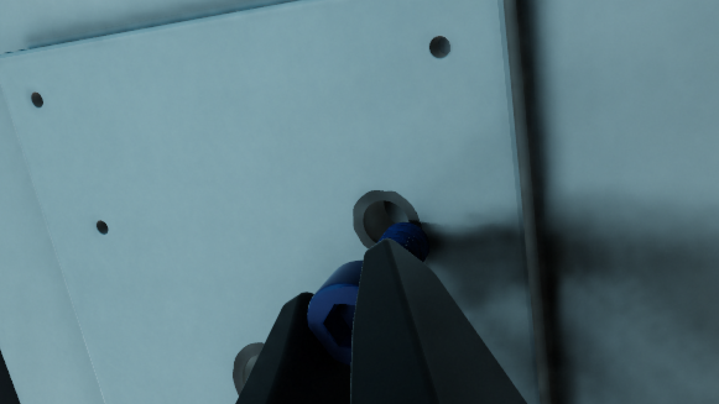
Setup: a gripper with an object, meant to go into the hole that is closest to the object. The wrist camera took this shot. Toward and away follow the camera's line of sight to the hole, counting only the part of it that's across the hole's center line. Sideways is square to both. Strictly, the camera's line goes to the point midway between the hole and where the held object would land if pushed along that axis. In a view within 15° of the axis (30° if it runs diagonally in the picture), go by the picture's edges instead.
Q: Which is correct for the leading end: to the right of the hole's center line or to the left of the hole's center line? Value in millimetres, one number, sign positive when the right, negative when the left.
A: +5

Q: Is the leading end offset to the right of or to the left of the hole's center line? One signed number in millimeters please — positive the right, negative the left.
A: +5

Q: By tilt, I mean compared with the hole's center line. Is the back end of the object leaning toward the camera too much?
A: Yes

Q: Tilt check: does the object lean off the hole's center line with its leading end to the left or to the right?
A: left

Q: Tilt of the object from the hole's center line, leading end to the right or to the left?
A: left
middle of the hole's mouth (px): [386, 224]
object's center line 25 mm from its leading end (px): [356, 312]
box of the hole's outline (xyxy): [363, 200, 409, 247]
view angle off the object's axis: 28 degrees
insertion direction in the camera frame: [0.40, -0.34, 0.85]
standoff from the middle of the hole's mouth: 2 mm
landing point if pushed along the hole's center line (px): [410, 239]
